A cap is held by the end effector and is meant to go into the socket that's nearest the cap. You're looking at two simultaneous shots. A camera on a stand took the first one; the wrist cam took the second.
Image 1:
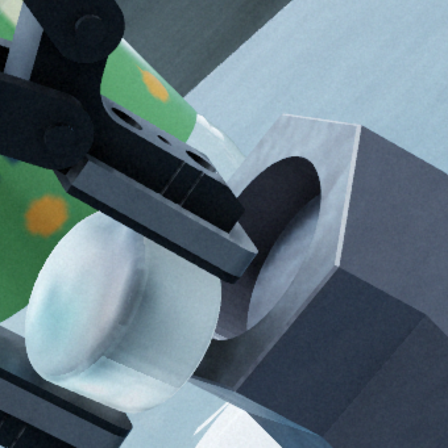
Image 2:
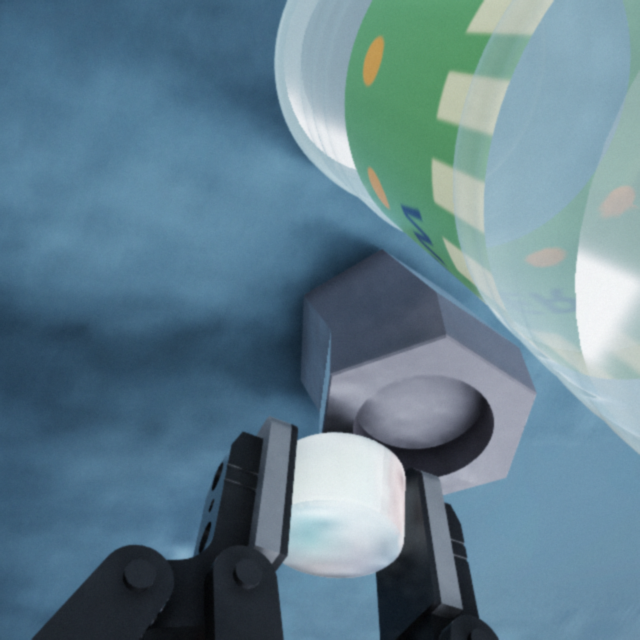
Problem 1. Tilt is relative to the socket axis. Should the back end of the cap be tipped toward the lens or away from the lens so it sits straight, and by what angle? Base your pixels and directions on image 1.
Away from the lens, 7.6°
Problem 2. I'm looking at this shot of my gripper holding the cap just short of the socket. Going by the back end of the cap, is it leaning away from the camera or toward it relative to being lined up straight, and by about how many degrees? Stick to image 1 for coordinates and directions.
Toward the camera, 7.6°
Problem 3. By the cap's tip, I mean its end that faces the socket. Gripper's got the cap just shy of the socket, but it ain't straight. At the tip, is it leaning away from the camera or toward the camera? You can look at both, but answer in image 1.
Away
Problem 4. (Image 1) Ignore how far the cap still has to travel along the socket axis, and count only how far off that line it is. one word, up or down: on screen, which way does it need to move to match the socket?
up
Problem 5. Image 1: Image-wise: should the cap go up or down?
Up
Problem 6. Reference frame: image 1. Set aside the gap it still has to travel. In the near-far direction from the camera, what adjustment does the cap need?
Move it farther from the camera.
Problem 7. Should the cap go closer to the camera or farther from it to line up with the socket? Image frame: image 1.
Farther
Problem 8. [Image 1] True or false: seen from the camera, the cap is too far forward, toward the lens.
True
